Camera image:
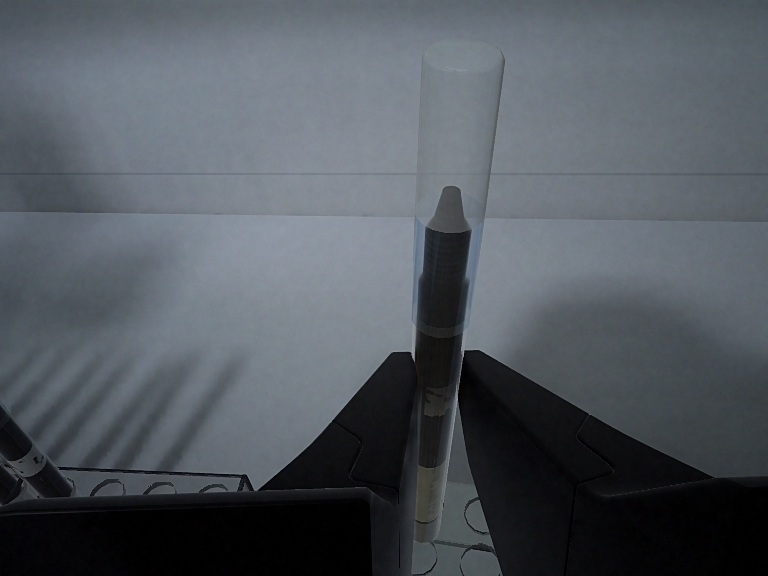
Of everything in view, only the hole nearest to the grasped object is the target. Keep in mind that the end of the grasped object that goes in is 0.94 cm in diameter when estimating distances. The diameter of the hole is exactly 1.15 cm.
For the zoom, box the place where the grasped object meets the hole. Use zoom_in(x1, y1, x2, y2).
zoom_in(320, 406, 490, 576)
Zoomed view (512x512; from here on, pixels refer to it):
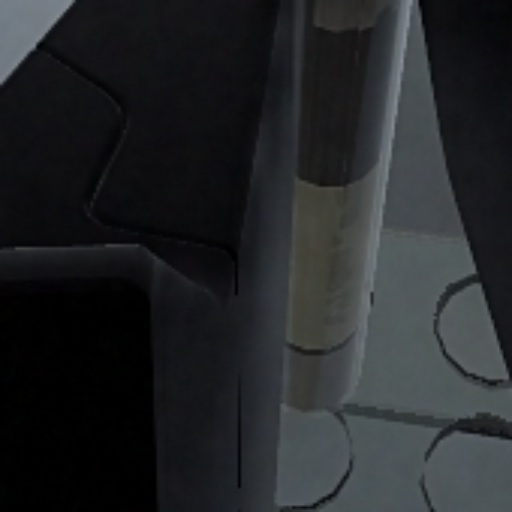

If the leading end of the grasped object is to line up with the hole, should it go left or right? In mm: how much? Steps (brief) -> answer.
Lower end at (308, 365), hole at (292, 446)
Gap along the axis ≈ 18.3 mm
Pushed straight in, it lands at (319, 450)
Its miss has a component of 25.9 px right
Scale that way ≈ 10.04 px/mm
Offset = 25.9 / 10.04 = 2.6 mm
Answer: 2.6 mm left

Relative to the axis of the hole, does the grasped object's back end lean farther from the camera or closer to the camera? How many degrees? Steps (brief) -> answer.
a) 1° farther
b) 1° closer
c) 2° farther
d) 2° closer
If it were straight, the grasped object would be seen about 25° from end-on
It's seen about 23° from end-on
Its back end leans 25 - 23 = 2° closer to the camera, so its lower end points farther from the camera
Answer: d

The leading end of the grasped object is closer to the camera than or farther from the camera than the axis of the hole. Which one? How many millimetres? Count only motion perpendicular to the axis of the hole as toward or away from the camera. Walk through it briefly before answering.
Lower end at (308, 365), hole at (292, 446)
Gap along the axis ≈ 18.3 mm
Pushed straight in, it lands at (319, 450)
Its miss has a component of 7.5 px closer to the camera
Scale that way ≈ 10.24 px/mm
Offset = 7.5 / 10.24 = 0.7 mm
Answer: 0.7 mm closer

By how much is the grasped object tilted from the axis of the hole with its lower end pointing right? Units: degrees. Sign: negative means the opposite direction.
-5

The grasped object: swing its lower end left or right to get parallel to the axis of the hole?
Right
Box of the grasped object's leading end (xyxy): [257, 315, 360, 418]
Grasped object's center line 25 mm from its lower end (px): (319, 236)
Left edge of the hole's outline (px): (233, 454)
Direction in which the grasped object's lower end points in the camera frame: [0.01, 0.72, 0.70]
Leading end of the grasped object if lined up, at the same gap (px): (280, 361)
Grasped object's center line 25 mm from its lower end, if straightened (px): (291, 226)
